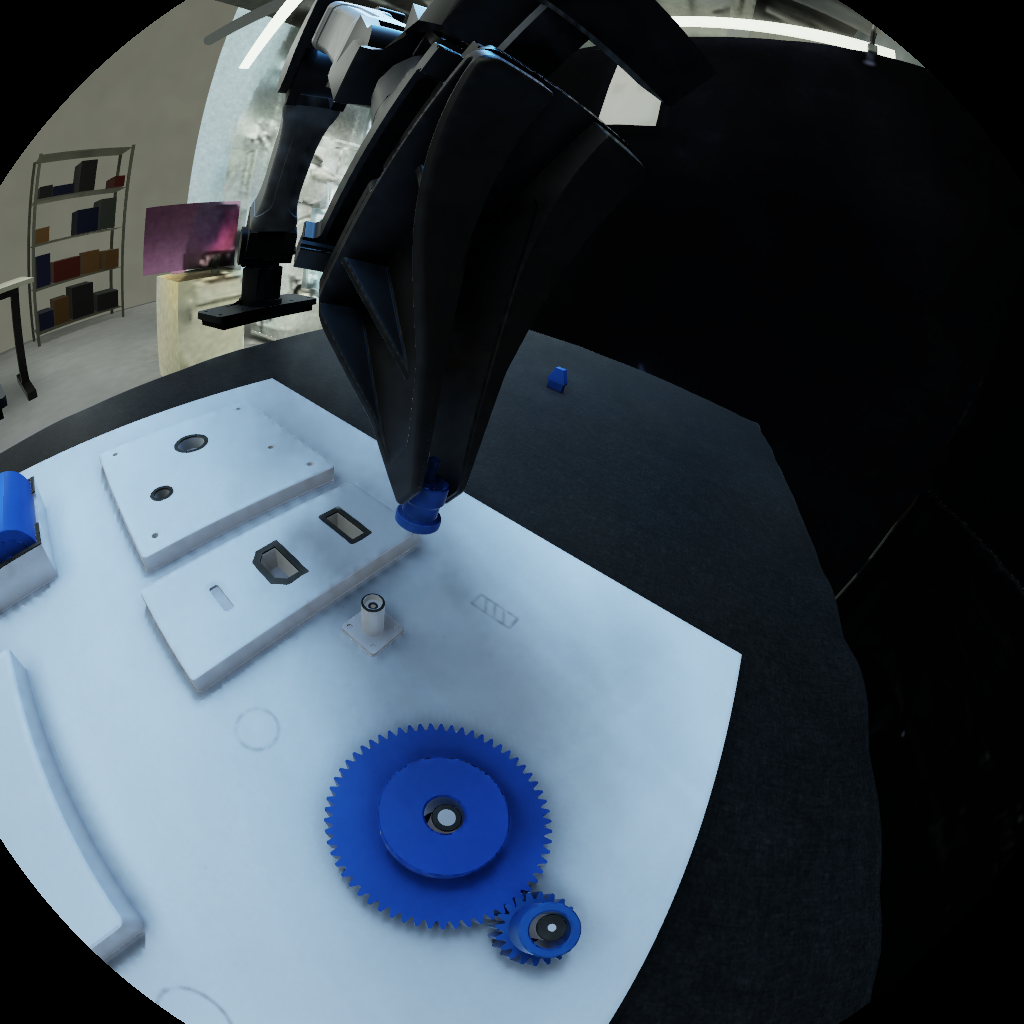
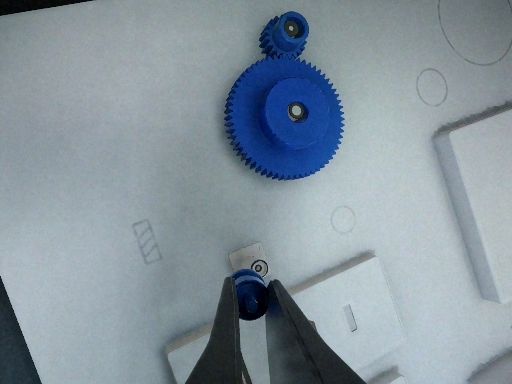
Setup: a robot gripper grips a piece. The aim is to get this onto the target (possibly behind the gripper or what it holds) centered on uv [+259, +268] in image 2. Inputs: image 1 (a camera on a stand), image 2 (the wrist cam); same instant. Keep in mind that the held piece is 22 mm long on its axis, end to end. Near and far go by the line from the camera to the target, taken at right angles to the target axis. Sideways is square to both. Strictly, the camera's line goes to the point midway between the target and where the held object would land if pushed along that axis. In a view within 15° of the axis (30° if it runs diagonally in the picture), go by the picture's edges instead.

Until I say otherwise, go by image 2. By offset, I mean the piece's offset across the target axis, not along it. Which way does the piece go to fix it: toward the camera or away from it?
Away from the camera, 12.0 mm.
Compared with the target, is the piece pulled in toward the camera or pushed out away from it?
Pulled in
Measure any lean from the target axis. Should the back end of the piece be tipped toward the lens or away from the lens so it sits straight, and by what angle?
Away from the lens, 7°
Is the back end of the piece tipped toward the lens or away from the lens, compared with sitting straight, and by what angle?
Toward the lens, 7°
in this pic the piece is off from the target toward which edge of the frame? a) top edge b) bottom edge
b
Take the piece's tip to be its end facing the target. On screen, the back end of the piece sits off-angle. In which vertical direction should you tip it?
Up
